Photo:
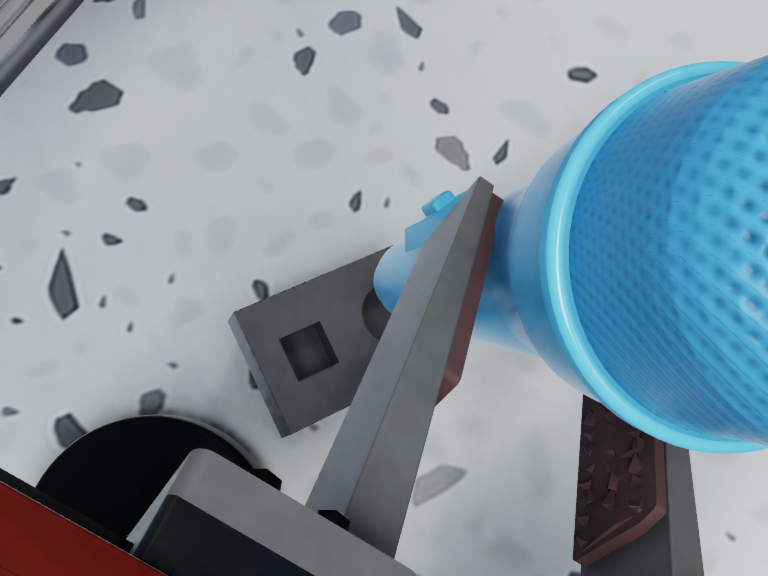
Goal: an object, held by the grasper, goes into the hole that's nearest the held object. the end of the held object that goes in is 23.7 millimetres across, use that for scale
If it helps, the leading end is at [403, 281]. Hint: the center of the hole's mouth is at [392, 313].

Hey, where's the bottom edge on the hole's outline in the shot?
[392, 344]
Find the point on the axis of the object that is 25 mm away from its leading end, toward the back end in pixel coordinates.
[418, 279]
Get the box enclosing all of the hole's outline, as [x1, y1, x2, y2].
[362, 282, 421, 343]
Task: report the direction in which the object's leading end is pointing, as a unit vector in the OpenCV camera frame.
[-0.19, 0.01, 0.98]
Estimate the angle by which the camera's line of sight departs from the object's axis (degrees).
12
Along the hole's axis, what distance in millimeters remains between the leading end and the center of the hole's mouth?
39.3 mm
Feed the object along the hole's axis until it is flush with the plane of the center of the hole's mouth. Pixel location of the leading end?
[372, 304]
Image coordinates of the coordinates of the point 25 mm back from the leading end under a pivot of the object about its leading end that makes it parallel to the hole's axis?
[426, 263]
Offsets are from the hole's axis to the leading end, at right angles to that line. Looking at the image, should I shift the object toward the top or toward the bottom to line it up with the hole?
Shift it toward the bottom of the image.
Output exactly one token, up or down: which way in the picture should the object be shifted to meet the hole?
down
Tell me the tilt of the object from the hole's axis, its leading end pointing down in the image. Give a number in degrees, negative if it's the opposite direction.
-13
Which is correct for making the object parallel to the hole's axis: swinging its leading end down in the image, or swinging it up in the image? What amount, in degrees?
13° down
